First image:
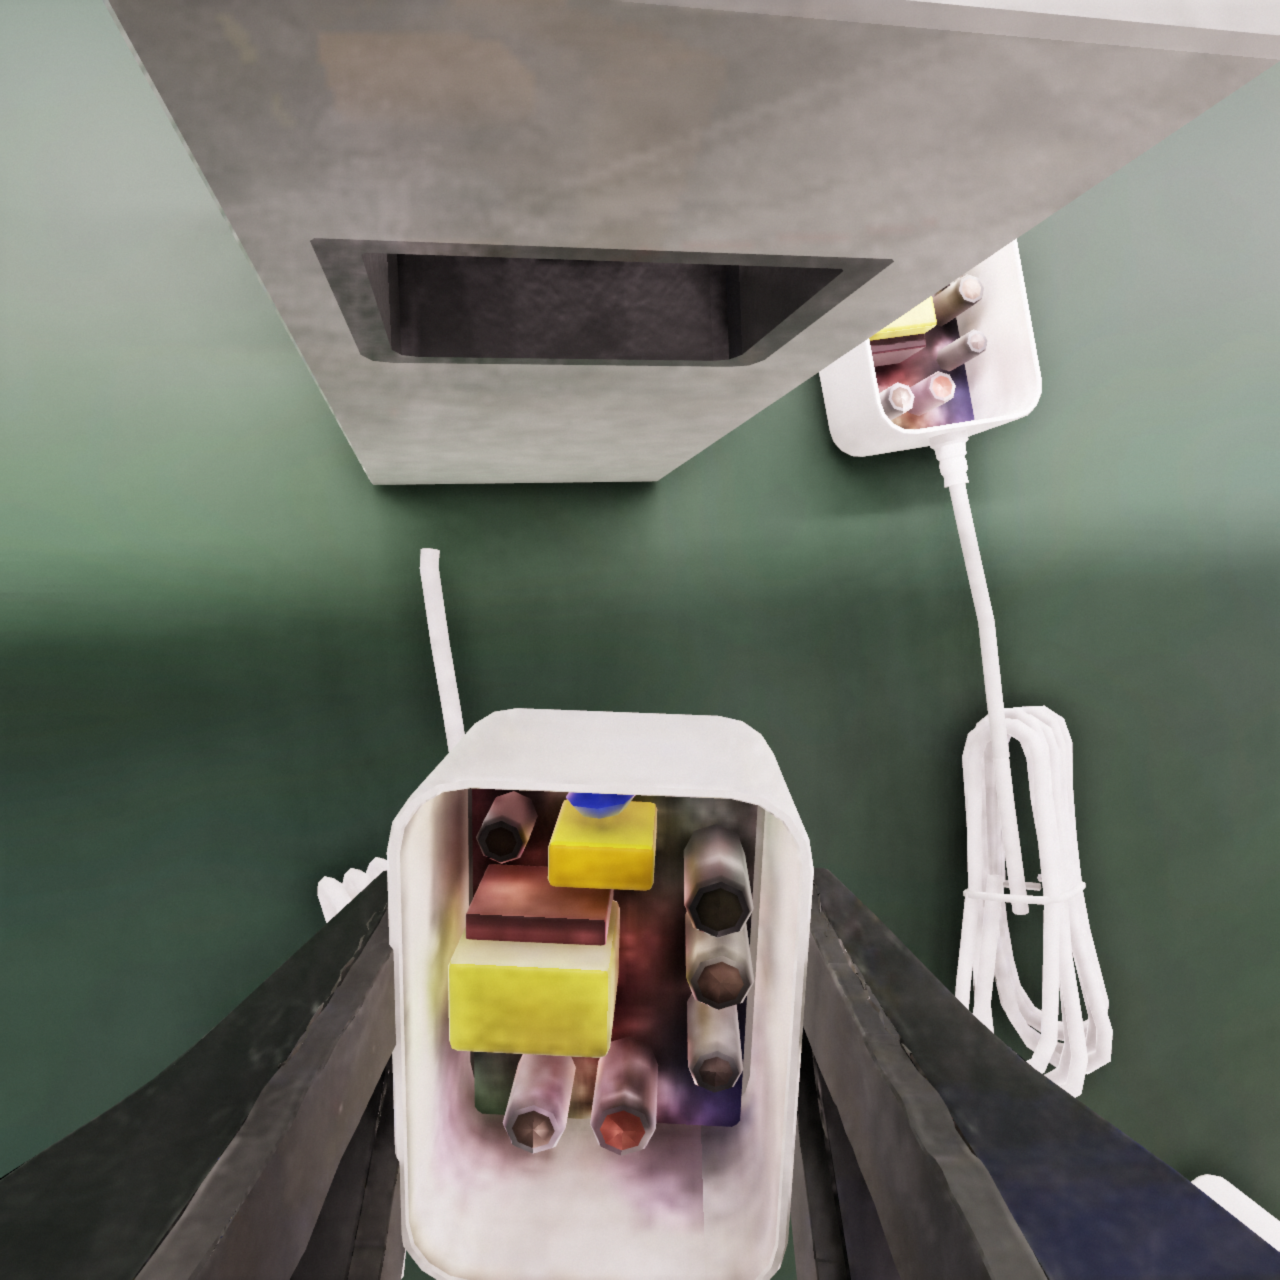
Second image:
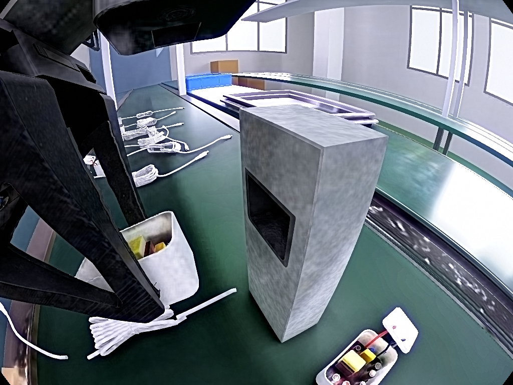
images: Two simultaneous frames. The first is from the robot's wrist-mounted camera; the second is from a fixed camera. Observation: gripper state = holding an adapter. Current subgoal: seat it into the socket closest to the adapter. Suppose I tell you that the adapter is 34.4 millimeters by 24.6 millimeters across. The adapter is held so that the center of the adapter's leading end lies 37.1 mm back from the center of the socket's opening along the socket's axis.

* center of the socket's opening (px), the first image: [589, 317]
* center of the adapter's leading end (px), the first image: [610, 735]
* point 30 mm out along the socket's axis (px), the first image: [603, 658]
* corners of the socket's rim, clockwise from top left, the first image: [362, 252], [845, 269], [742, 361], [386, 356]
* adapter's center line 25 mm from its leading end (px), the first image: [605, 984]
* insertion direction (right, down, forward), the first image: [-0.04, -1.00, -0.03]
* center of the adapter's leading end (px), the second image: [186, 246]
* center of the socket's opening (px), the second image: [265, 217]
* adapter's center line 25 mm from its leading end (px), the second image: [136, 267]
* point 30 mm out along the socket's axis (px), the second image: [201, 237]
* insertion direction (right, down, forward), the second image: [0.89, -0.25, 0.37]
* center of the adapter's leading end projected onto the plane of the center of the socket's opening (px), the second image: [266, 220]
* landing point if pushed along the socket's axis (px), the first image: [593, 324]
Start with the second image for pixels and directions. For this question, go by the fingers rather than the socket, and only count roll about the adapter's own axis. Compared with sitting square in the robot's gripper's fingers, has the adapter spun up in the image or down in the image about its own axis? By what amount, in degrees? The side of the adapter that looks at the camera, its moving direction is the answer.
3 degrees up
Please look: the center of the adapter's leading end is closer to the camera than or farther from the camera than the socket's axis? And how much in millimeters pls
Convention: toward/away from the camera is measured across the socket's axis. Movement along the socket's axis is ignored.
0.8 mm farther
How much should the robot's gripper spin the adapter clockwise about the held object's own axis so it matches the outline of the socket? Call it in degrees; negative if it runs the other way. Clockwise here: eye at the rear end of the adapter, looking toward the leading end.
14
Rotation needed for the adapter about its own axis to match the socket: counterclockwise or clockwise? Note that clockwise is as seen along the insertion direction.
clockwise
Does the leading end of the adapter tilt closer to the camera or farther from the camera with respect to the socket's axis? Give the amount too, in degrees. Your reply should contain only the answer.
9 degrees closer
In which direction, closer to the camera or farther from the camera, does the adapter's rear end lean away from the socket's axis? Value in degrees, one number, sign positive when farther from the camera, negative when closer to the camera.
9
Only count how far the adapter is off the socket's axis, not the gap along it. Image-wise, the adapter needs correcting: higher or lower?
Higher
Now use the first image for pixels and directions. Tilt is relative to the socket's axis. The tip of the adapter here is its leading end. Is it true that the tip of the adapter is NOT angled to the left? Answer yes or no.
yes
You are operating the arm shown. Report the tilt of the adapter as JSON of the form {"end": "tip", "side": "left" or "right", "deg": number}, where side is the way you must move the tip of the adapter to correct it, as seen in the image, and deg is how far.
{"end": "tip", "side": "left", "deg": 4}
